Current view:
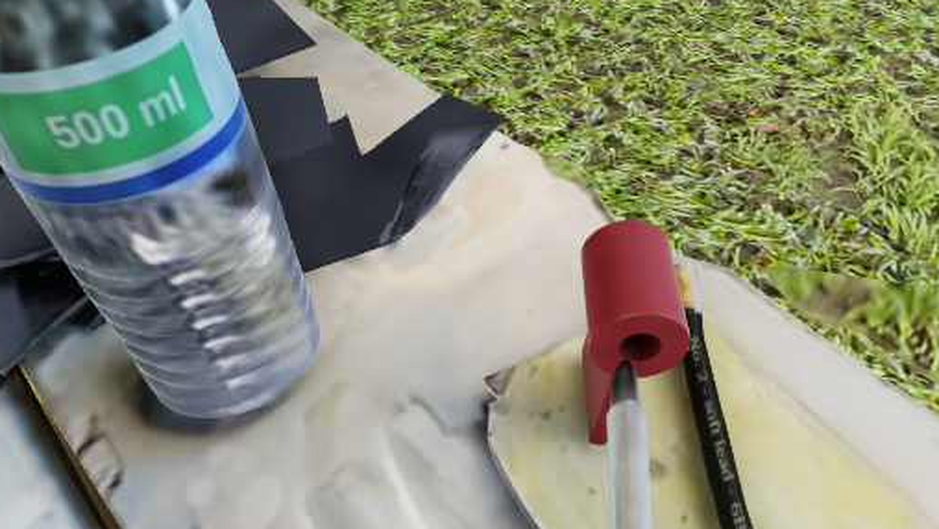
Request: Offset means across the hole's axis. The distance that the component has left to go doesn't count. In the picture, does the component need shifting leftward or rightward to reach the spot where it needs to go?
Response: It needs shifting rightward.

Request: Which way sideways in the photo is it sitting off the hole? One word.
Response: left

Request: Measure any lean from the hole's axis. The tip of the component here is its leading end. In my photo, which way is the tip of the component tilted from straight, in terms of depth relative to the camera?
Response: Away from the camera

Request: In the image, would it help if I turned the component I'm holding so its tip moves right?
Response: No

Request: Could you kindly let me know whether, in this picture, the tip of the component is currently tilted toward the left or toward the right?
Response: The tip is tilted toward the right.

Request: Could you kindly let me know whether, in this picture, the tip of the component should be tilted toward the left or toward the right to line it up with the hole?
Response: The tip should be tilted toward the left.
